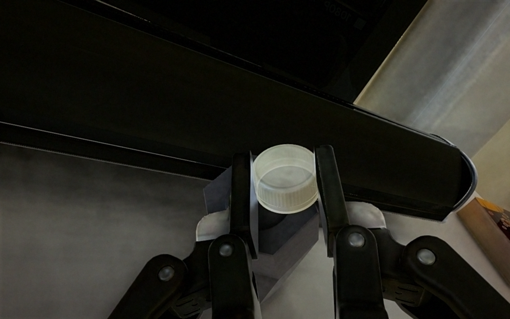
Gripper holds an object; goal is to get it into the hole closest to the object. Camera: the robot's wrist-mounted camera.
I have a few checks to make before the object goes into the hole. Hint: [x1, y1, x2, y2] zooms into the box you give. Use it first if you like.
[210, 100, 410, 300]
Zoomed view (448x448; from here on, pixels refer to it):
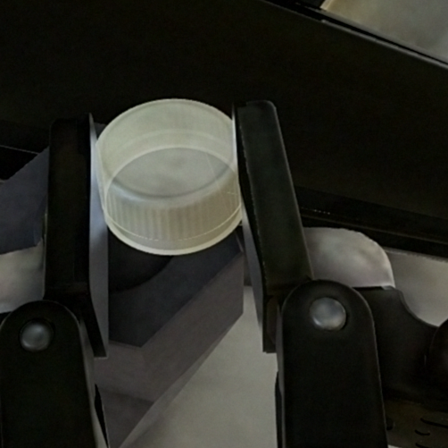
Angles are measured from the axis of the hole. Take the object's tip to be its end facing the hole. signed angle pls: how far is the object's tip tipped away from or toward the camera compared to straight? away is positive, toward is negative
-10°
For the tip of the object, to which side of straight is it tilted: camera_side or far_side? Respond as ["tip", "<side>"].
["tip", "camera_side"]
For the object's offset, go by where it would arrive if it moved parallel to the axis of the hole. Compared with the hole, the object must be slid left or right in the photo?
Left
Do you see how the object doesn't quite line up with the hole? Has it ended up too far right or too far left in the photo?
It's ended up too far right.
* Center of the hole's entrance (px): [107, 223]
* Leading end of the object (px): [173, 196]
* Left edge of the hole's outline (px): [33, 236]
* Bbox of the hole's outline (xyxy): [33, 160, 183, 292]
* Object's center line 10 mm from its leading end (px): [169, 158]
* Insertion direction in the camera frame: [0.13, 0.58, 0.80]
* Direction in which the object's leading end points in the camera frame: [0.14, 0.71, 0.69]
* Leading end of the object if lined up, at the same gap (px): [103, 207]
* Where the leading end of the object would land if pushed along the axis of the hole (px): [175, 213]
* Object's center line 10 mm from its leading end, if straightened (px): [169, 166]
